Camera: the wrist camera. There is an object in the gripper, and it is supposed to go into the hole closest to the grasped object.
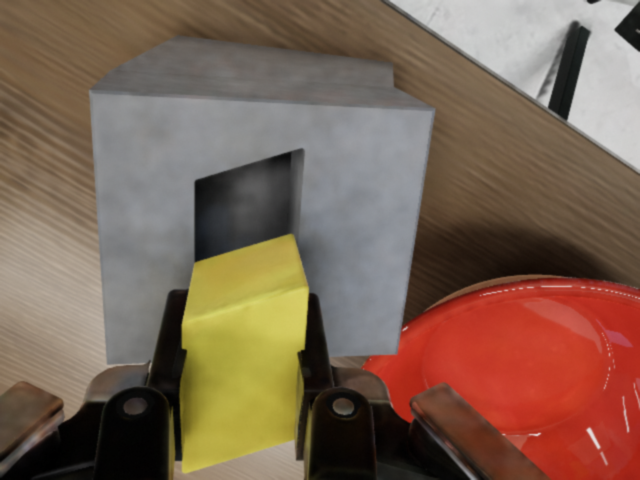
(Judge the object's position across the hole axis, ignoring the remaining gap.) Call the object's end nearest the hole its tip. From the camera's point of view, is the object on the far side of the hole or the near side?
The far side

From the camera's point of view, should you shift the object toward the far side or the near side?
The near side

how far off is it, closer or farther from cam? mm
farther, 21.9 mm

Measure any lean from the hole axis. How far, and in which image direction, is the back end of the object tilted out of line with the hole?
4° to the left

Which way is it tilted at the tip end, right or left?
right

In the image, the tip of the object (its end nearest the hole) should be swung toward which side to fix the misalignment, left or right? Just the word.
left

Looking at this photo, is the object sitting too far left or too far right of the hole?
It's sitting too far left.

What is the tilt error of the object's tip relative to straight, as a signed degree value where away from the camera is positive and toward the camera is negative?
+5°

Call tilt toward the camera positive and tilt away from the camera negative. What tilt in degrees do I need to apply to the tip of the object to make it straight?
+5°

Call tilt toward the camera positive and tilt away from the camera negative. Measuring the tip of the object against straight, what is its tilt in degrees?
-5°
